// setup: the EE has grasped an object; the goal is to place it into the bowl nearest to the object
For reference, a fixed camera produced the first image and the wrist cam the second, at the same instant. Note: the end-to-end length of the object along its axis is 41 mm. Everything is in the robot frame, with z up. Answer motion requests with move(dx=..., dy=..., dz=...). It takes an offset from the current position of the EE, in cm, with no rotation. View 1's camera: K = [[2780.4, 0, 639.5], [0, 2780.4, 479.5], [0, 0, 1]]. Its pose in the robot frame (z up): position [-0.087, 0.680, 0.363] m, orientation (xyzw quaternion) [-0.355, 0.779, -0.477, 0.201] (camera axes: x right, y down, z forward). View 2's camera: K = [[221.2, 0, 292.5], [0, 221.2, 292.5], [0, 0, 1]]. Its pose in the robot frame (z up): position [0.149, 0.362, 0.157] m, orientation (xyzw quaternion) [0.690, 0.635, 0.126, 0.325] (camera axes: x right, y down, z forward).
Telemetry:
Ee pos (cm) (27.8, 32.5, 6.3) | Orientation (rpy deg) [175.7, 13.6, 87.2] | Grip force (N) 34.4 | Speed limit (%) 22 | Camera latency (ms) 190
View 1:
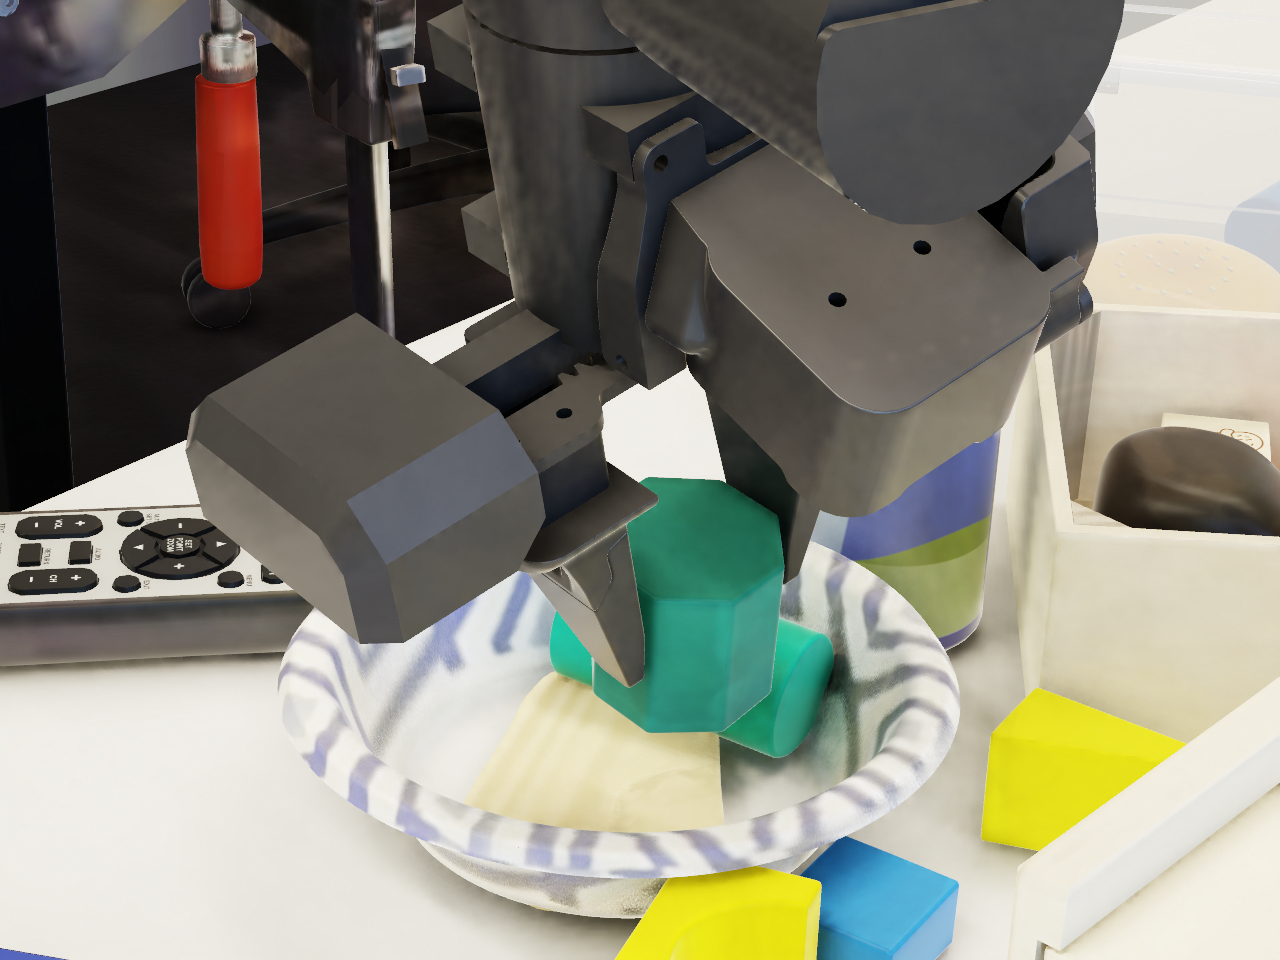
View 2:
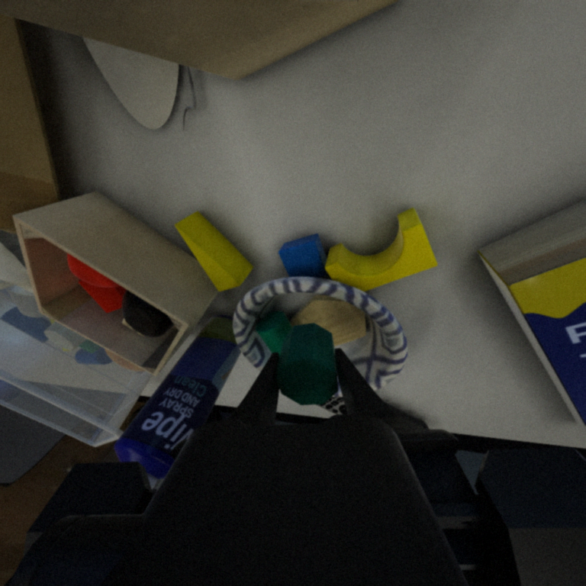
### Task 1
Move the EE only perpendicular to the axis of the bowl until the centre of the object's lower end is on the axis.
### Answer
move(dx=2.1, dy=-0.3, dz=0.0)
